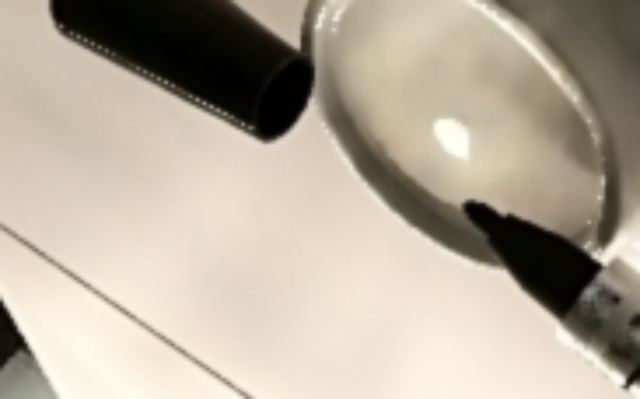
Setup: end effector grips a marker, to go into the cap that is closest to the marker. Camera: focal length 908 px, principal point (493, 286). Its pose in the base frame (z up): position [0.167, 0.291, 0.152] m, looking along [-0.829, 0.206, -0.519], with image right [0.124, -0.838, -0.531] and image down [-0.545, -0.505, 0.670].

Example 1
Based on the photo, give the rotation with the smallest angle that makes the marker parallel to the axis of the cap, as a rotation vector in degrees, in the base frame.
[5, 0, 6]

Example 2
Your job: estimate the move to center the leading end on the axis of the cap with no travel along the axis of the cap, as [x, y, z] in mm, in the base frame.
[2.8, 0.0, 1.7]

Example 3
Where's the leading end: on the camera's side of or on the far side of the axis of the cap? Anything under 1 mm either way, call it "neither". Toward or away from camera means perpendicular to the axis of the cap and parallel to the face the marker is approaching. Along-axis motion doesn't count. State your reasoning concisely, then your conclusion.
Leading end at (463, 202), cap at (284, 98)
Gap along the axis ≈ 33.2 mm
Pushed straight in, it lands at (292, 105)
Its miss has a component of 9.9 px away from the camera
Scale that way ≈ 3.04 px/mm
Offset = 9.9 / 3.04 = 3.3 mm
Answer: Far side

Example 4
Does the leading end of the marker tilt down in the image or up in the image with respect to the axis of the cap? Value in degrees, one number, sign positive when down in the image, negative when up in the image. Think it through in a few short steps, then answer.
Leading end at (463, 202)
30 mm back along its center line: (618, 321)
If it were straight, that would be at (633, 298)
The difference has a component of 27.1 px down in the image
At about 6.7 px/mm, that's 27.1 / 6.7 = 4.0 mm
Its tail end leans asin(4.0 / 30) = 8° that way, so its leading end points up in the image
Answer: -8
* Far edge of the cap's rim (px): (302, 108)
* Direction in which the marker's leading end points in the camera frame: [-0.78, -0.61, 0.16]
